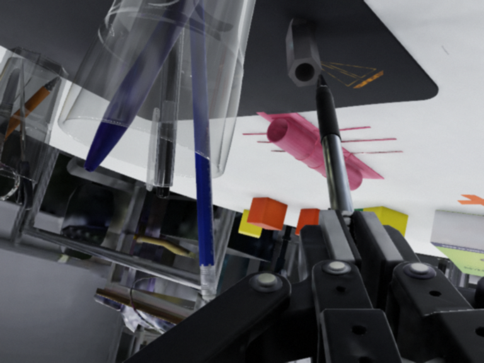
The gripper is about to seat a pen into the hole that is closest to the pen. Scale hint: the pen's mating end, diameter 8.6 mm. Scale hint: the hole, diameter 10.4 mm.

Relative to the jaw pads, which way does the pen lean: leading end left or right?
Right

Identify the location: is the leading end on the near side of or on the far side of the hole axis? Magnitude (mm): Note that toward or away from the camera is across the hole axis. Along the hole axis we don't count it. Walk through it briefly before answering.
Leading end at (320, 76), hole at (304, 72)
Gap along the axis ≈ 1.8 mm
Pushed straight in, it lands at (320, 74)
Its miss has a component of 5.3 px to the far side
Scale that way ≈ 1.75 px/mm
Offset = 5.3 / 1.75 = 3.0 mm
Answer: 3.0 mm to the far side
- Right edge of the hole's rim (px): (314, 70)
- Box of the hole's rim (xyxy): [295, 63, 314, 81]
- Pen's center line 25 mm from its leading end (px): (323, 96)
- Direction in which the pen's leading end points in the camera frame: [0.06, -0.58, 0.81]
